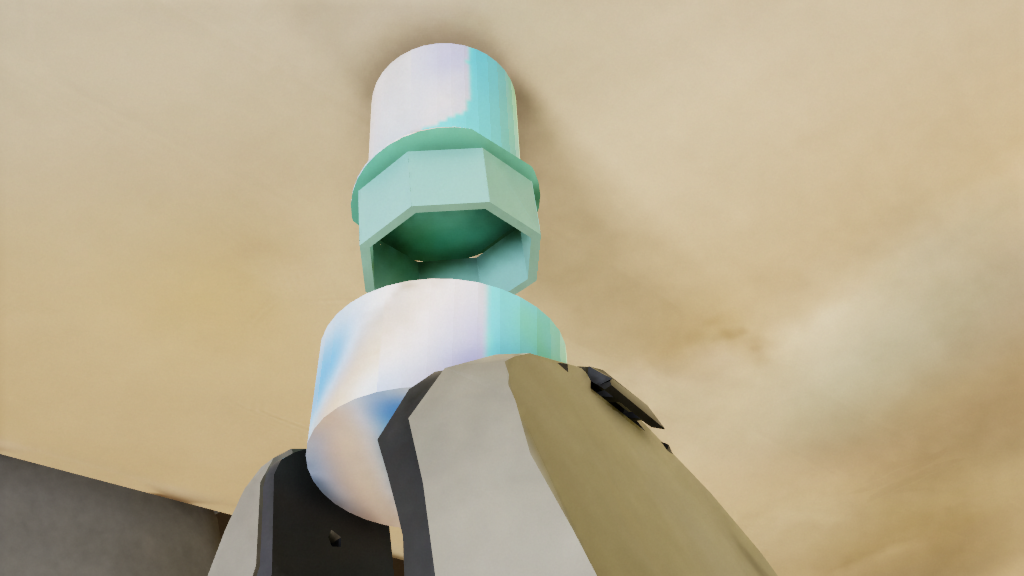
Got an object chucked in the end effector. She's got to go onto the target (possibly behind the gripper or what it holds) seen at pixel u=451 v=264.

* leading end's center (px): [442, 361]
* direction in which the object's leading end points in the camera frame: [-0.01, -0.81, 0.59]
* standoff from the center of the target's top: 27 mm
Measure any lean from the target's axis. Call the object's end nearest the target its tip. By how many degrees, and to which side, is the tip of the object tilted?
5.2° to the right
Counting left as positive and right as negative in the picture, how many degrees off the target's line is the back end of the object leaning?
5.2°
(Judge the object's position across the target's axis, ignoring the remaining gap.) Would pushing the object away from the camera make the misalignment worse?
No
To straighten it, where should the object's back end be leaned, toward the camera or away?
It should be leaned toward the camera.
